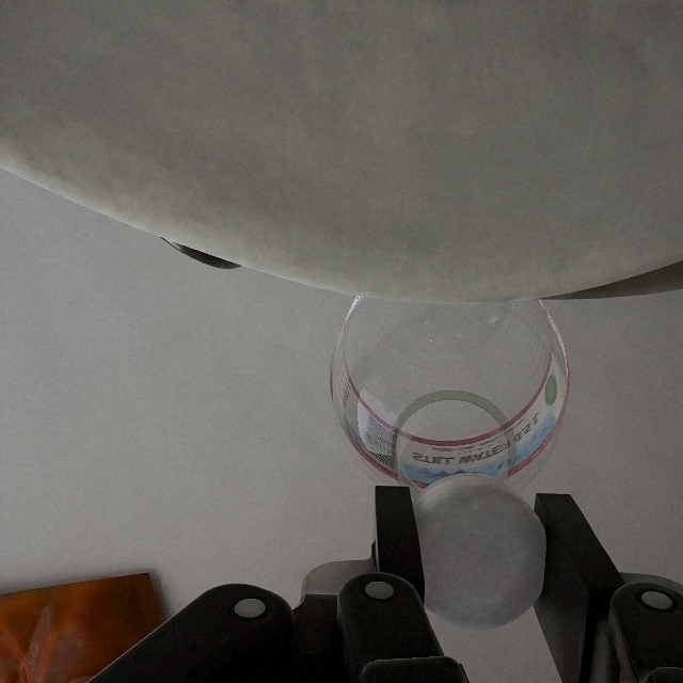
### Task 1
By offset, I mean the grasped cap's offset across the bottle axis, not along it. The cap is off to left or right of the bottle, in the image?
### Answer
Right

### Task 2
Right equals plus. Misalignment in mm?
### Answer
2 mm

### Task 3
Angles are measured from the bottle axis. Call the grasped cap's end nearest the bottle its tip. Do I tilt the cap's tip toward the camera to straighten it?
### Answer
Yes.

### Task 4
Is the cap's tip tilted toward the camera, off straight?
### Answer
No.

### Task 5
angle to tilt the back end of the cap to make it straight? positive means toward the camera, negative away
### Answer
-14°

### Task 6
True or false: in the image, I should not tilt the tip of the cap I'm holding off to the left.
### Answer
True

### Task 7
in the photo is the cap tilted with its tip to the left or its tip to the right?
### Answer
left

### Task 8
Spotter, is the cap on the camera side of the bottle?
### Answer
No

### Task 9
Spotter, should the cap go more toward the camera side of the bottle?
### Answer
Yes
